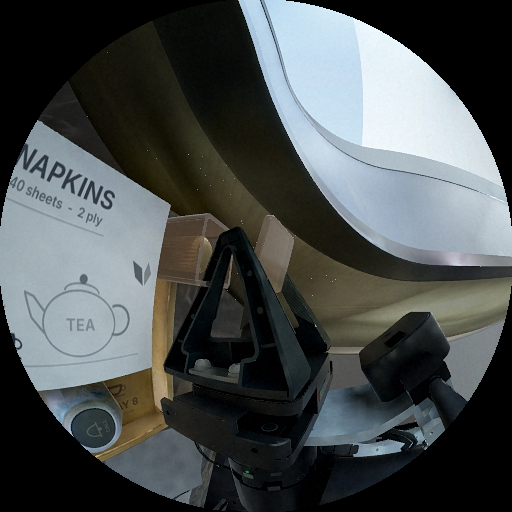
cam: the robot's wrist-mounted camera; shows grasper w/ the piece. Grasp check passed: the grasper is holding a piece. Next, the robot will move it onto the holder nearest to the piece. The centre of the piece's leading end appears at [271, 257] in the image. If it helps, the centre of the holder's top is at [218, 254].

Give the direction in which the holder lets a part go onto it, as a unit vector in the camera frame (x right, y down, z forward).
[-0.95, -0.03, 0.31]

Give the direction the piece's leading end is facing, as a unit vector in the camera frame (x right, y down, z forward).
[-0.83, -0.16, 0.53]

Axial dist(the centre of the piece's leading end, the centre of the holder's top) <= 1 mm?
no

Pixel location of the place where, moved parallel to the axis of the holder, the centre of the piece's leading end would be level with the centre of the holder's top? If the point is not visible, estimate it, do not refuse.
[227, 255]

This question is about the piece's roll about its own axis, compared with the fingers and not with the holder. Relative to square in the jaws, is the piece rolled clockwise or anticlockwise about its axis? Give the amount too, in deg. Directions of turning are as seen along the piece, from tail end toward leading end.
clockwise, 1 degree

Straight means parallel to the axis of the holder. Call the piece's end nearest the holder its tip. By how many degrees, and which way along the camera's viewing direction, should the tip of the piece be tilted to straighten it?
15° toward the camera

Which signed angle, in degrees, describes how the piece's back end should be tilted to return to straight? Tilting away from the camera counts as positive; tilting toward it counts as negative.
+15°

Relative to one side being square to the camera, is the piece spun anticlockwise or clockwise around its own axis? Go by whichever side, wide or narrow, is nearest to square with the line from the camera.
clockwise

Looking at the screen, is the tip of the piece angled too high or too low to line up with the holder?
Too high

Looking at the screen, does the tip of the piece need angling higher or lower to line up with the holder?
Lower

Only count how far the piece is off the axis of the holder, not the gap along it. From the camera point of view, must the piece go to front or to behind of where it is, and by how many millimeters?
To front, 11 mm
